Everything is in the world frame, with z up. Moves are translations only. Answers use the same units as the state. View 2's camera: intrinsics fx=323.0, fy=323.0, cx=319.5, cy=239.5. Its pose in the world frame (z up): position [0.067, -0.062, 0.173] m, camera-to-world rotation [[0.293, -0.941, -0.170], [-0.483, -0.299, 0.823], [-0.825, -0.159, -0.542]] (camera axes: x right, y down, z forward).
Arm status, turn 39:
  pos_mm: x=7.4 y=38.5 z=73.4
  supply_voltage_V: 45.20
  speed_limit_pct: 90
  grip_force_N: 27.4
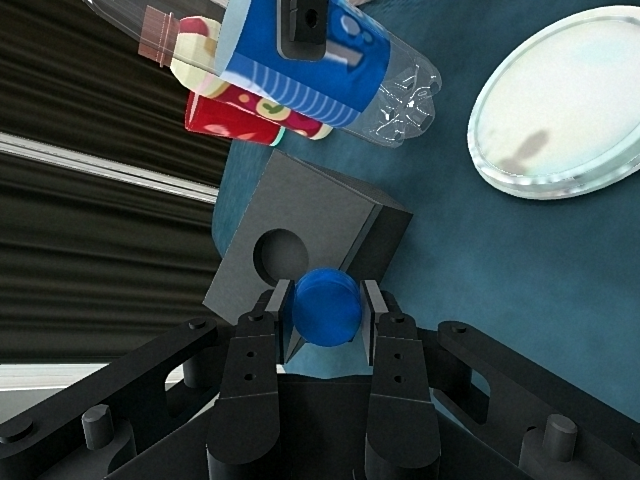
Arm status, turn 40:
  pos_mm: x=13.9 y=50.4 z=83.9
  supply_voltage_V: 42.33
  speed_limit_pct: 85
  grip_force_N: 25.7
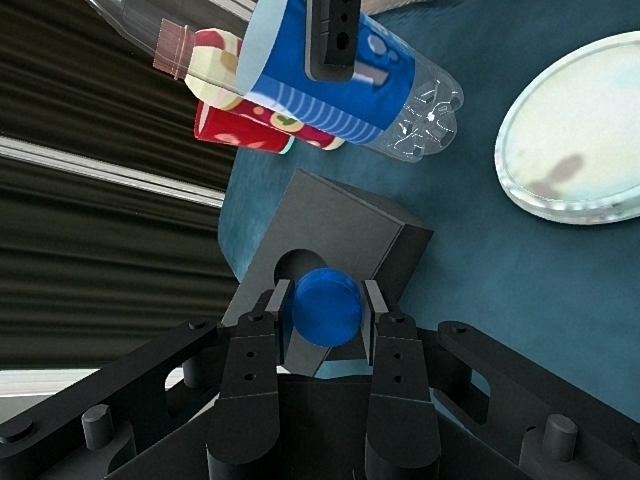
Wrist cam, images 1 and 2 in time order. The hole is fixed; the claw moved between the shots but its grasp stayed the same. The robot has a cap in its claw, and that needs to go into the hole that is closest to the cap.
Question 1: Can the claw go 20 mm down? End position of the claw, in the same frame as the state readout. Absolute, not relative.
x=13.9 y=50.4 z=63.9

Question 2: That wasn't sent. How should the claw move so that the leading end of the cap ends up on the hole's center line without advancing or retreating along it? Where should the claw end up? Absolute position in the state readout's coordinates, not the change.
x=12.0 y=66.0 z=97.8

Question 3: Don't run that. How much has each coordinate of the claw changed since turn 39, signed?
x=6.5 y=11.9 z=10.5

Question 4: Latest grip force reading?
25.7 N
